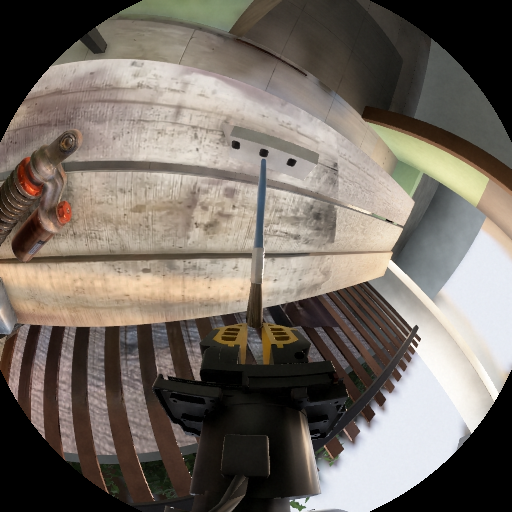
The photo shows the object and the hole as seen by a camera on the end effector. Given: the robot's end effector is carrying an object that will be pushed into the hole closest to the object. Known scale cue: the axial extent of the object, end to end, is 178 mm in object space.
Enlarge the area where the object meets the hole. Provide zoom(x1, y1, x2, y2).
zoom(210, 100, 310, 200)
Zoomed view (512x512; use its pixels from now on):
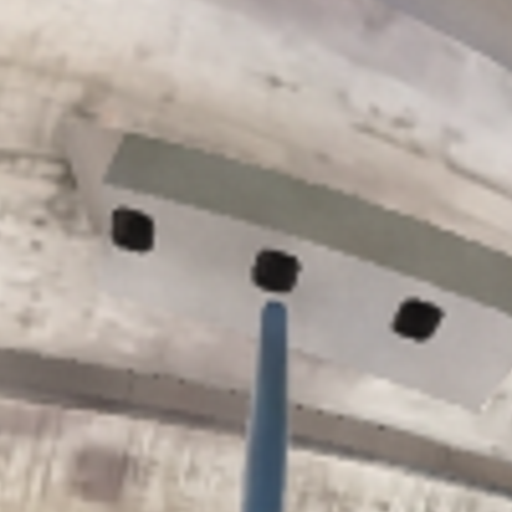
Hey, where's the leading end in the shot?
[274, 301]
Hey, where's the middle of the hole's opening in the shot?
[275, 272]
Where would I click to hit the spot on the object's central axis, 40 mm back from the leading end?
[265, 460]
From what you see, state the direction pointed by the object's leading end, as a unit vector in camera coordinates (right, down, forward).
[0.06, -0.99, 0.10]
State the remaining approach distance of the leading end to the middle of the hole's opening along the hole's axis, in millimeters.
8.3 mm
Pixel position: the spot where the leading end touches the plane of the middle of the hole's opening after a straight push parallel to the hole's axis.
[284, 273]
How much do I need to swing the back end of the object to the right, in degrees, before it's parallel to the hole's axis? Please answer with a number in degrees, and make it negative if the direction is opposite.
-12
